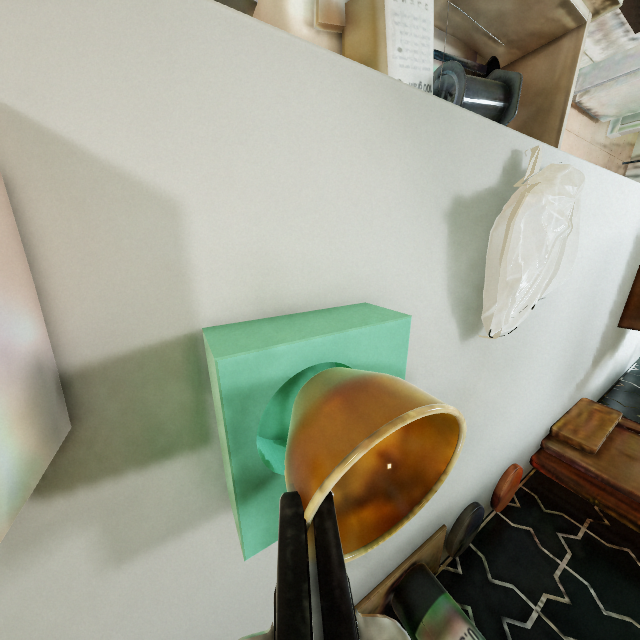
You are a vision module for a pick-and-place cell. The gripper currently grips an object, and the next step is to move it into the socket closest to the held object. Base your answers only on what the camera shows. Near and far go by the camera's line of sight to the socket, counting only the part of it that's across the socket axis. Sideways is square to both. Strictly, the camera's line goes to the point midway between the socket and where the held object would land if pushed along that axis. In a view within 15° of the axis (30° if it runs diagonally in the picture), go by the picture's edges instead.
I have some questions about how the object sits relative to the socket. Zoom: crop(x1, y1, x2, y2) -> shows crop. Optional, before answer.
crop(160, 230, 450, 520)
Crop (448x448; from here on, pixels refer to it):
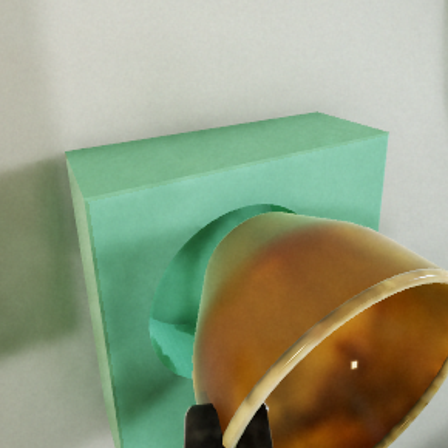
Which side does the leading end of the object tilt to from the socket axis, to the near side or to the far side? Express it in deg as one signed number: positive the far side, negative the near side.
-5
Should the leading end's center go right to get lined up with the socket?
no
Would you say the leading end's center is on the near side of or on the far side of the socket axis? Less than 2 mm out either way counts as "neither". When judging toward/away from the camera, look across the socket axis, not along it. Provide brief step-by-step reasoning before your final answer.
Leading end at [255, 257], socket at [243, 293]
Gap along the axis ≈ 3.2 mm
Pushed straight in, it lands at [250, 252]
Its miss has a component of 23.1 px to the near side
Scale that way ≈ 2.07 px/mm
Offset = 23.1 / 2.07 = 11.2 mm
Answer: near side
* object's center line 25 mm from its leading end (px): [298, 314]
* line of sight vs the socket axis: 48°
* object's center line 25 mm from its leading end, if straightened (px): [302, 302]
